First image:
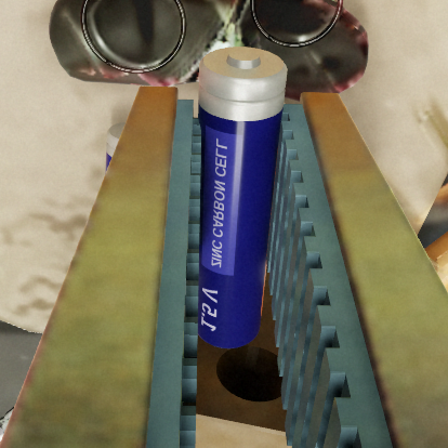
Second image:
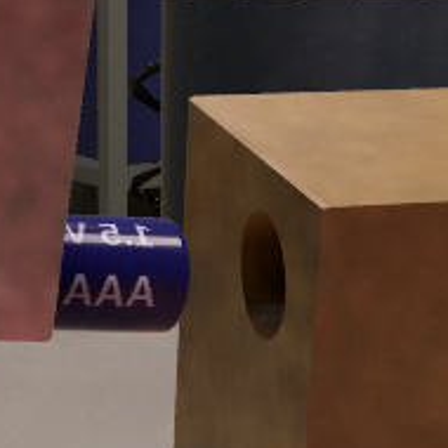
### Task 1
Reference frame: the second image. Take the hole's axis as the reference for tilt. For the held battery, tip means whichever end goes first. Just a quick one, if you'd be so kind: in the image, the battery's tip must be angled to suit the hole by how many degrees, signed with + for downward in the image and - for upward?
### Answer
-5°
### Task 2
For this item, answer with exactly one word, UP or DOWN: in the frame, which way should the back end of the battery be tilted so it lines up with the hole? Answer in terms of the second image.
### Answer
DOWN
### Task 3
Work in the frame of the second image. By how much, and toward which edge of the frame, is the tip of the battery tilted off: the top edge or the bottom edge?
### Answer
5° toward the bottom edge
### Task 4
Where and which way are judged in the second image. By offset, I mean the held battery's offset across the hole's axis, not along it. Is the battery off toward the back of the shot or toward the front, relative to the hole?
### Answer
Toward the front
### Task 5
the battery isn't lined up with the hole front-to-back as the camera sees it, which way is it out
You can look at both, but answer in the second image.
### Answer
forward, toward the camera
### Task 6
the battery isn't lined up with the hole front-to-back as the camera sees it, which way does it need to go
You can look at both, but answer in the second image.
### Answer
back, away from the camera
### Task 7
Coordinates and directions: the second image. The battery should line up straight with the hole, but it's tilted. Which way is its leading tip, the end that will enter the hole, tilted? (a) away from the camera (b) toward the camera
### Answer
a
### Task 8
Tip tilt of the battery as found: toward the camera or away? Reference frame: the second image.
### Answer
As found, the tip is tilted 7° away from the camera.
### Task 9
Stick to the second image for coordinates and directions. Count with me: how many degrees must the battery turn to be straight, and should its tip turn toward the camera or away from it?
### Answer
7 degrees, toward the camera.
